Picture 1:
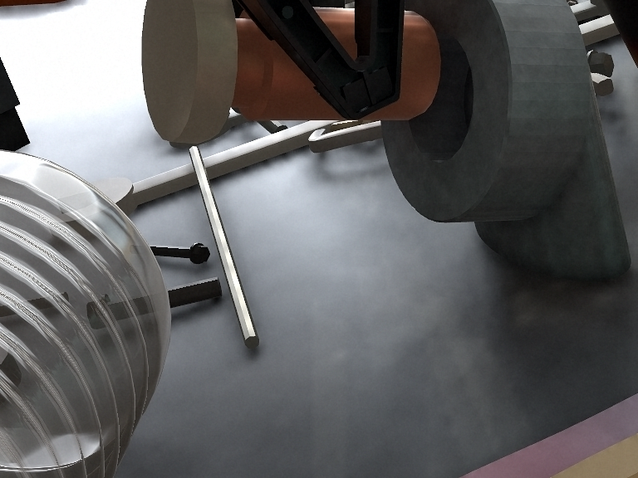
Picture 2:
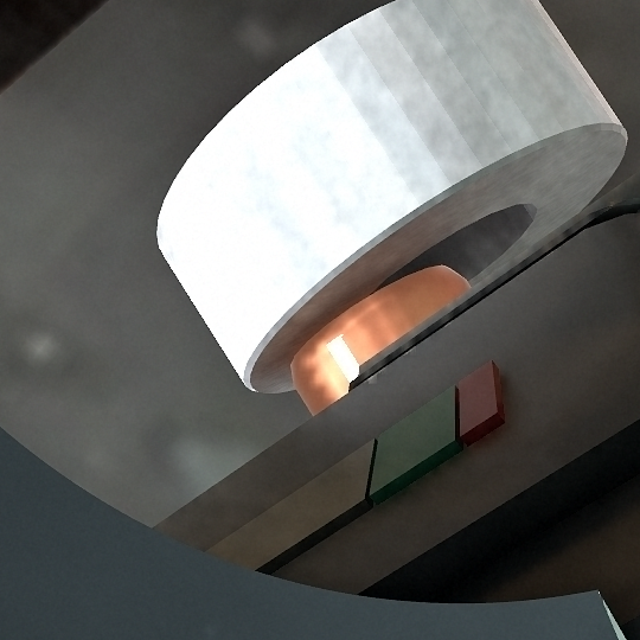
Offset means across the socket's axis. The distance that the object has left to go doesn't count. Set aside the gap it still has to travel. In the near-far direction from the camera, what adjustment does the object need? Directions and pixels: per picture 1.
Move it nearer the camera.
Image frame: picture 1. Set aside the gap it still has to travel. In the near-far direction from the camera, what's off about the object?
It's too far from the camera.
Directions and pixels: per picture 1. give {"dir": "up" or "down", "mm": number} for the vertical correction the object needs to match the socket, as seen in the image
{"dir": "down", "mm": 7.2}
